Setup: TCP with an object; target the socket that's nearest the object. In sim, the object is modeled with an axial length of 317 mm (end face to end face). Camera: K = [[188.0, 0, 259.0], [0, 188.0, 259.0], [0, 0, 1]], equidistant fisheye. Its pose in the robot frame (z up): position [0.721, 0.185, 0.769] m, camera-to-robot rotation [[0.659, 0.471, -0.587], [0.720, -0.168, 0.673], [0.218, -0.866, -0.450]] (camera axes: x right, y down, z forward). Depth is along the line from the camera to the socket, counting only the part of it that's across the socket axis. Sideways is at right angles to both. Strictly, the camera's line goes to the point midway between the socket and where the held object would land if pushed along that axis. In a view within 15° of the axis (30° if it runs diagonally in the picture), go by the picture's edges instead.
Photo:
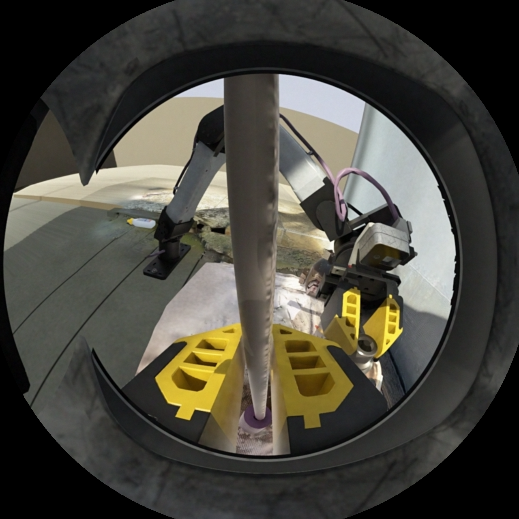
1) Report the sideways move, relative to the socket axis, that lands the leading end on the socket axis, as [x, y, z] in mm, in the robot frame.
[-1.3, -1.3, 0.0]

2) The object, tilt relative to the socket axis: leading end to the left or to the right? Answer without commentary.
Right

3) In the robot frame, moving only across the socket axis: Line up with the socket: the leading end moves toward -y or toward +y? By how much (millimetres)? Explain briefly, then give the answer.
Move to the right ≈ -1.5 mm, along [0.99, 0.15, 0.00]
Move away from the viewer ≈ -1.1 mm, along [-0.15, 0.99, 0.00]
y: -1.5 × 0.15 + -1.1 × 0.99 = -1.3 mm
Answer: -y, 1.3 mm

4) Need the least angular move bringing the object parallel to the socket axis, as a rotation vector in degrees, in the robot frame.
[-13, 4, 0]

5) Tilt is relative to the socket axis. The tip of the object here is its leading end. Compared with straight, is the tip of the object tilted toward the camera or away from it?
The tip is tilted 12° away from the camera.
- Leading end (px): (259, 415)
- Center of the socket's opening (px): (258, 415)
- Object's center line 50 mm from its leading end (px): (260, 408)
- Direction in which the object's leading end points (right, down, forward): [0.00, 0.84, 0.54]

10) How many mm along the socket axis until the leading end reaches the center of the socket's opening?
Hard to tell from this far: roughly 0 to 7 mm. A closer look would settle it.
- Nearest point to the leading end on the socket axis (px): (258, 415)
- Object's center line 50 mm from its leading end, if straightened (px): (270, 404)
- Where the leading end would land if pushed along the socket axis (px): (259, 416)
